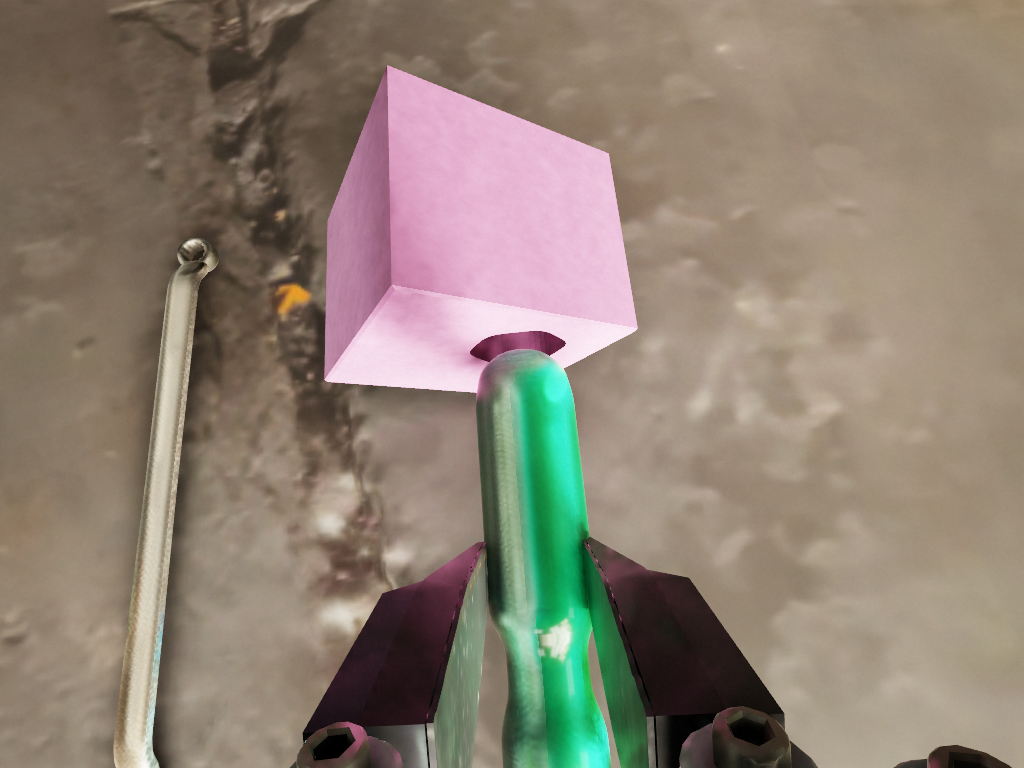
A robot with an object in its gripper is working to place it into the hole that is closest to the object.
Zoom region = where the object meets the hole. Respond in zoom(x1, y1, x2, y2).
zoom(280, 240, 780, 740)
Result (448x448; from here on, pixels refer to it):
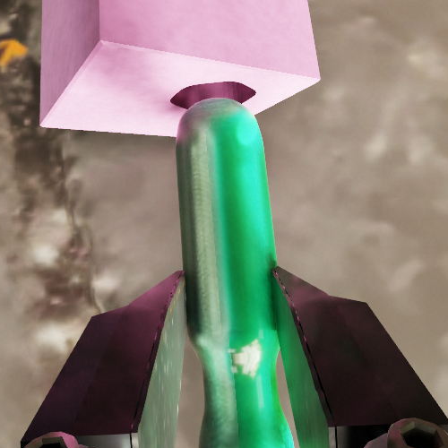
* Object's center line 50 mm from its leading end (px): x=233, y=313
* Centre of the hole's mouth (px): x=213, y=97
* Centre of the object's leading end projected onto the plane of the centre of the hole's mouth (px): x=213, y=94
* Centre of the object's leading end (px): x=214, y=100
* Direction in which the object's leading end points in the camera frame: [-0.08, -0.96, 0.27]
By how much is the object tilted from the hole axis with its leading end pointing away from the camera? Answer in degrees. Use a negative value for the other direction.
-1
